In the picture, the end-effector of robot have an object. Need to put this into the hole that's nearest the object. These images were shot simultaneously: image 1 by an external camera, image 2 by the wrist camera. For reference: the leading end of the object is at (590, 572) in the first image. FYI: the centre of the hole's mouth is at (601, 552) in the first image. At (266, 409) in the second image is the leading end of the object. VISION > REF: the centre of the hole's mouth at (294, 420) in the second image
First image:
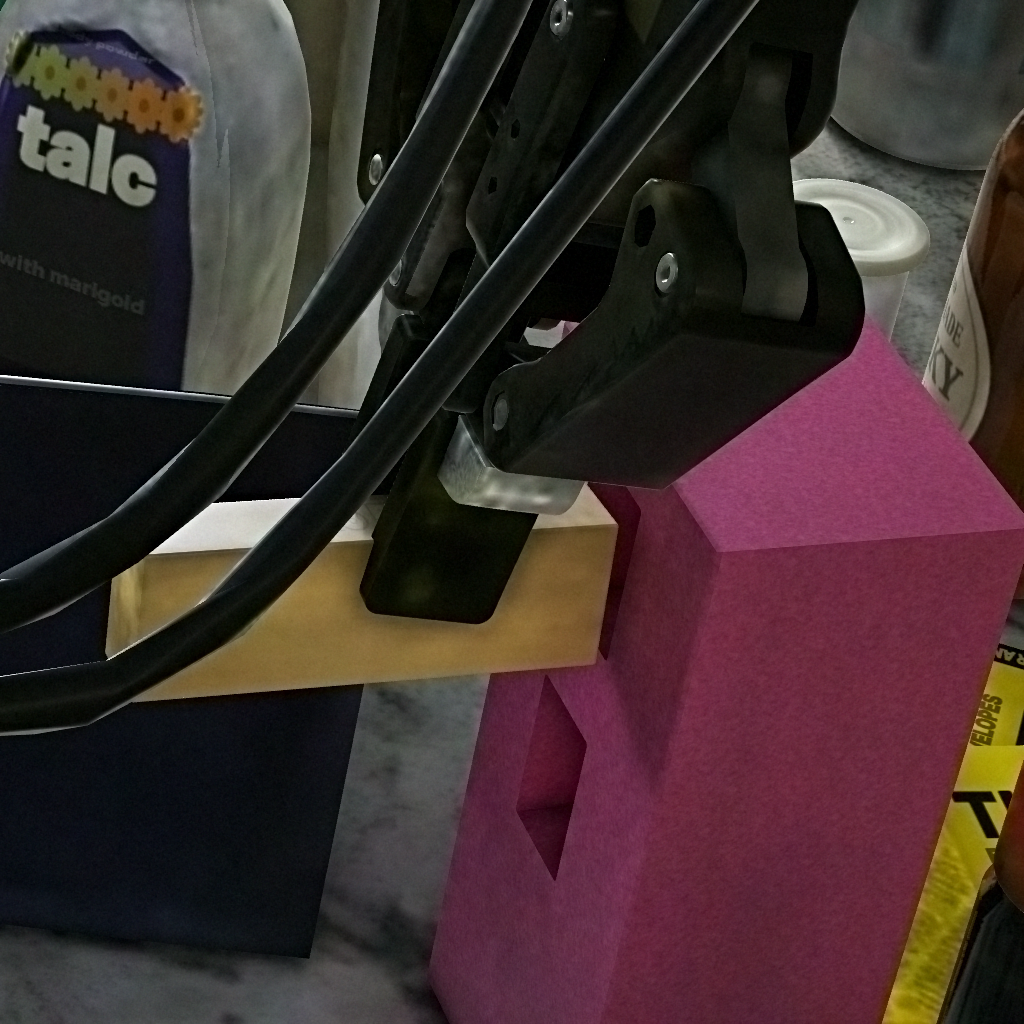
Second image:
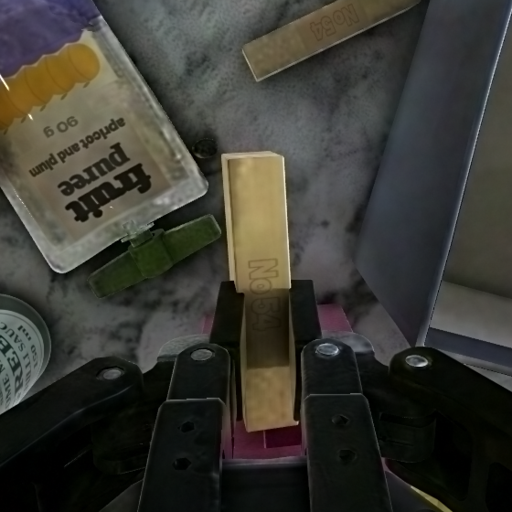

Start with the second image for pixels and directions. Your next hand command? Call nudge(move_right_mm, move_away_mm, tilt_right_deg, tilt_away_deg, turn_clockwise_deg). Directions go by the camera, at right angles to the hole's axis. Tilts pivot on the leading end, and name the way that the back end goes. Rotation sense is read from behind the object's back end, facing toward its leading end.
nudge(8.1, 2.5, -1, 0, 6)

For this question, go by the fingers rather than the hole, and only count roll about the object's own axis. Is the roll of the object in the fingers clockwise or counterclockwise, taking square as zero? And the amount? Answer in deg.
Counterclockwise, 8°
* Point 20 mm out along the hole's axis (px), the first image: (485, 561)
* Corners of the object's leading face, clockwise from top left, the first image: (584, 479), (620, 524), (596, 666), (562, 618)
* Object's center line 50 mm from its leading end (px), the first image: (286, 594)
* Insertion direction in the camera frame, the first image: [0.92, -0.07, 0.38]
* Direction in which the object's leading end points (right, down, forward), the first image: [0.93, -0.06, 0.37]
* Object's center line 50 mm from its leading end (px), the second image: (256, 244)
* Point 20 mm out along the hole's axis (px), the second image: (290, 358)
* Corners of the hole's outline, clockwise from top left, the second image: (262, 402), (321, 397), (331, 441), (264, 448)
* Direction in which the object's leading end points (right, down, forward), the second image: [0.04, 0.98, 0.17]
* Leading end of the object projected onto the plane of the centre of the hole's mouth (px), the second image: (268, 427)
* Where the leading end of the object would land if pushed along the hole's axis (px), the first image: (623, 570)

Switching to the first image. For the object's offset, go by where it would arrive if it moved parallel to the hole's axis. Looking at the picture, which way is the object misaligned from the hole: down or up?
Down

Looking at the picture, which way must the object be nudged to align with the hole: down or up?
Up
